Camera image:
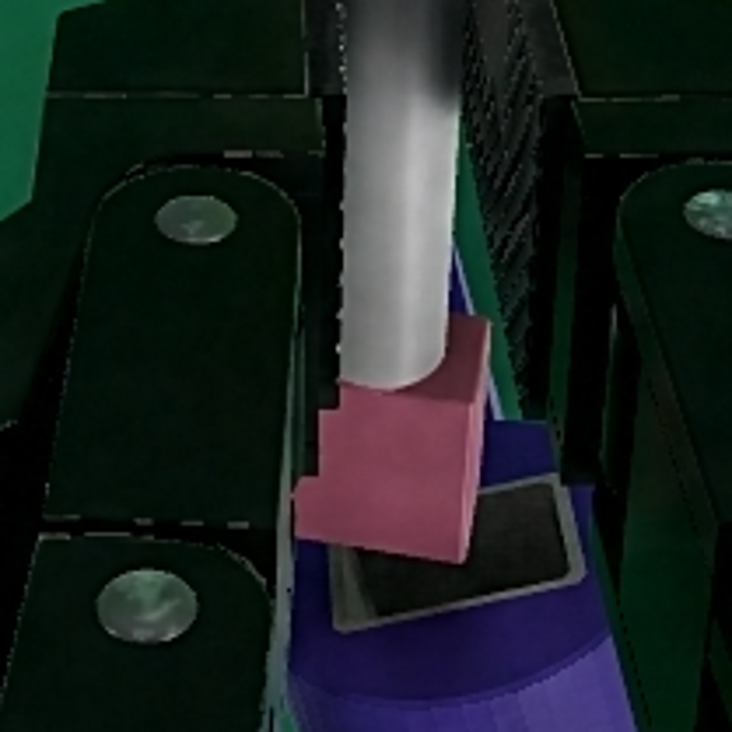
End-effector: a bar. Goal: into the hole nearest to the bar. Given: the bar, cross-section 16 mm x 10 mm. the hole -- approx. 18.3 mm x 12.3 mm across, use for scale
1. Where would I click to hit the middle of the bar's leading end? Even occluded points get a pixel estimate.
(372, 506)

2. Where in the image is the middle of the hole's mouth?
(451, 550)

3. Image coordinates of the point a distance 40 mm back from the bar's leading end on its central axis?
(387, 114)

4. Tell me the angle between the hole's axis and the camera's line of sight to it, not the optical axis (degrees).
50°

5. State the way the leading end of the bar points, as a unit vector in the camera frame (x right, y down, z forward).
[0.02, 0.82, 0.57]

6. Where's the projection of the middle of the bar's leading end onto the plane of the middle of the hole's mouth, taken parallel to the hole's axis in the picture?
(395, 578)

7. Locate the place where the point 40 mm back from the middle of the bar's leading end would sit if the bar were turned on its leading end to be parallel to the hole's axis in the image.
(240, 86)

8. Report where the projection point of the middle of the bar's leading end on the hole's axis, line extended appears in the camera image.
(430, 478)

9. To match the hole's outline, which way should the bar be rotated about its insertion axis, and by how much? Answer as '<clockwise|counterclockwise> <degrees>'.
counterclockwise 14

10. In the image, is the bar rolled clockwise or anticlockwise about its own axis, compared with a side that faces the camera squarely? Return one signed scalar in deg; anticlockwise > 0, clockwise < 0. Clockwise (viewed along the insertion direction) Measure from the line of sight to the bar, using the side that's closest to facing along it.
-7

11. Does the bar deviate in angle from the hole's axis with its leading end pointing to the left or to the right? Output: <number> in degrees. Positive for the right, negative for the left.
-14

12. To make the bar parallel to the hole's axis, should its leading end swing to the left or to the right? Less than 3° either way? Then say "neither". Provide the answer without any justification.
Right

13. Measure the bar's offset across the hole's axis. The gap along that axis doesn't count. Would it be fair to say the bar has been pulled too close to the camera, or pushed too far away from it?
pulled

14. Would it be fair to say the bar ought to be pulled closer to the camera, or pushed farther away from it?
pushed

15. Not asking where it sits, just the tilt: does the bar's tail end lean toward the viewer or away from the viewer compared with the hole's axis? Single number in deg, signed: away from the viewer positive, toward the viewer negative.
-11

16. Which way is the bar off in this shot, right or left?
It's off to the left.

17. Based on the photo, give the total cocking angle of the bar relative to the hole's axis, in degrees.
17°
